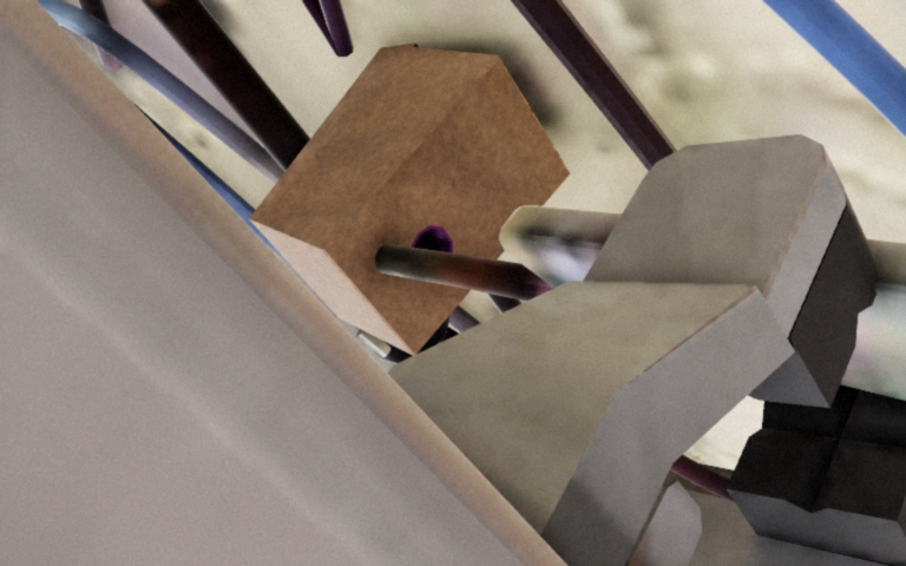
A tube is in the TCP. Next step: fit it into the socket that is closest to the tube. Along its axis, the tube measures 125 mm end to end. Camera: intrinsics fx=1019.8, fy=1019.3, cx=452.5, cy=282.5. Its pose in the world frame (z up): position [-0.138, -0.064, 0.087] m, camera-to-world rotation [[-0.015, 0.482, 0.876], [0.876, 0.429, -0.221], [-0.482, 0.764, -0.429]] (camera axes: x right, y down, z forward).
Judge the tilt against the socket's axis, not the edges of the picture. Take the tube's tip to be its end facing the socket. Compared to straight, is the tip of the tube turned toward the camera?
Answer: No
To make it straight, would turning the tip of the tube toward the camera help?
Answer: Yes
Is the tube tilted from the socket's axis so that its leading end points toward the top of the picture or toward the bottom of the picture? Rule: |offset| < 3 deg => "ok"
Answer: down
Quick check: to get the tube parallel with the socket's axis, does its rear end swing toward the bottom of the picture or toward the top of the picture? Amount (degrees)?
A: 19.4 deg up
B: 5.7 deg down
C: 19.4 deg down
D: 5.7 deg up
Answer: B
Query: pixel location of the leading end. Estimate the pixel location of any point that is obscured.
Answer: (386, 258)
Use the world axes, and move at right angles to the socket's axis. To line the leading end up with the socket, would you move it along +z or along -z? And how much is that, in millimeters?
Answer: -z, 7.4 mm
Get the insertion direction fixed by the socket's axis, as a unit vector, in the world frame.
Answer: [0.57, -0.79, -0.22]
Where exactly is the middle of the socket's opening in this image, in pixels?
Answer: (432, 250)
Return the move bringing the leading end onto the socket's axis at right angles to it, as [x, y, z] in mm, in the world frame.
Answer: [4.5, 5.3, -7.4]
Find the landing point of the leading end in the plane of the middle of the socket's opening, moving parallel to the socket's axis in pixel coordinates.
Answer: (383, 257)
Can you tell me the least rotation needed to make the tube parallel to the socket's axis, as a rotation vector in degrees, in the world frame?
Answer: [3, 3, -4]
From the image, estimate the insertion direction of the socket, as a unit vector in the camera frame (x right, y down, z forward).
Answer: [-0.59, -0.23, 0.77]
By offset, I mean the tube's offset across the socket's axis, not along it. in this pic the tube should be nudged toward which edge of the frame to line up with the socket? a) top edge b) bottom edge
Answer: a
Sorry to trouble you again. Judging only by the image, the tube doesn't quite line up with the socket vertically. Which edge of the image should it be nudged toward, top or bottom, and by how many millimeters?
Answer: Top, 4.0 mm
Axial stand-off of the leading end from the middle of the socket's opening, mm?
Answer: 1.0 mm
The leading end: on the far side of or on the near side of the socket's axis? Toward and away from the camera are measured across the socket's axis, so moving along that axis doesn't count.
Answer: near side
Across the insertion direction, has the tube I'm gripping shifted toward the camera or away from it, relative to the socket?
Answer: It has shifted toward the camera.
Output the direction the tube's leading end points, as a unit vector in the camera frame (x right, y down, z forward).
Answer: [-0.60, -0.13, 0.79]
